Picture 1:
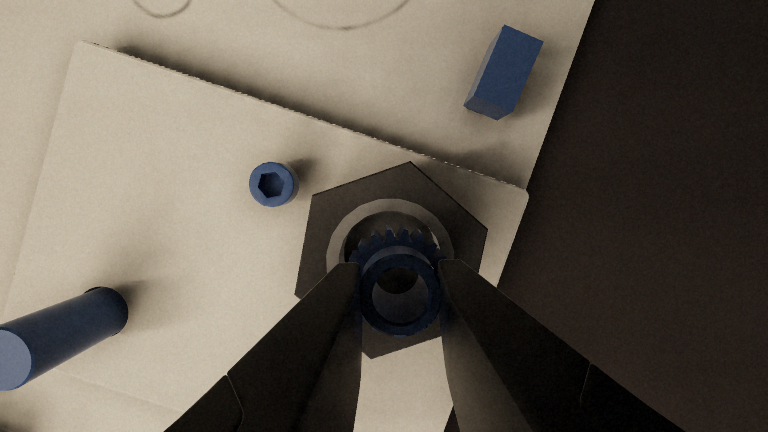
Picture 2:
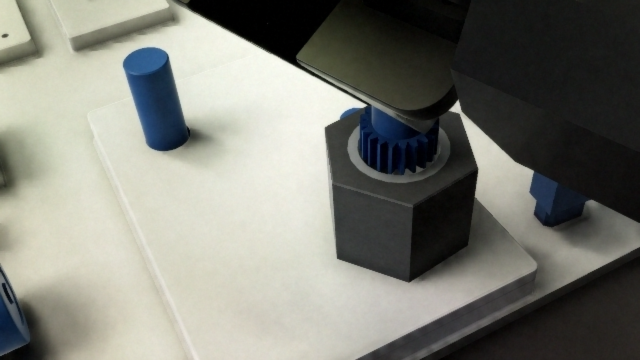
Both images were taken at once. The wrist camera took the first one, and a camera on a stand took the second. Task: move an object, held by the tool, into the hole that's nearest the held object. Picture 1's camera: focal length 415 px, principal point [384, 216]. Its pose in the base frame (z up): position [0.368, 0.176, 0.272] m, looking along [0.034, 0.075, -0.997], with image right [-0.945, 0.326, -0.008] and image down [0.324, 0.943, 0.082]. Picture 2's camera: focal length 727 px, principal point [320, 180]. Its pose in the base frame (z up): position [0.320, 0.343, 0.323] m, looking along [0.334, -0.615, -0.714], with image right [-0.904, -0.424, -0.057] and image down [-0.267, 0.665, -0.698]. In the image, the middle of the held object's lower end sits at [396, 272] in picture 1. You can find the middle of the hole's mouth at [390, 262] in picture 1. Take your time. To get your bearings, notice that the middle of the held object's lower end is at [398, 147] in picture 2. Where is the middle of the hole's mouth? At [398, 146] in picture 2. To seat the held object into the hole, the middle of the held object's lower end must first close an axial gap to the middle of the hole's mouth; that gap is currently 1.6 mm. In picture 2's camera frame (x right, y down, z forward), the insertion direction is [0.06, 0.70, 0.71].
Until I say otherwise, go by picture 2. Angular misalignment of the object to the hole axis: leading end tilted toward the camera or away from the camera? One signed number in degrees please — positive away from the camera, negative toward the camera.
0
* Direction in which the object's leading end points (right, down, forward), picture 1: [-0.01, -0.08, 1.00]
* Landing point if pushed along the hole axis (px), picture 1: [396, 270]
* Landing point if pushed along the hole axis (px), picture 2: [398, 151]
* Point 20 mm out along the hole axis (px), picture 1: [391, 283]
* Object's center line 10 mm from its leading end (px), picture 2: [399, 121]

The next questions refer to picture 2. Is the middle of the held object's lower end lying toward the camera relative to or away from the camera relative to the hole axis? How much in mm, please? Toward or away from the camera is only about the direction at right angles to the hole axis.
Toward, 2.3 mm
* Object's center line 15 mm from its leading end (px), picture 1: [399, 288]
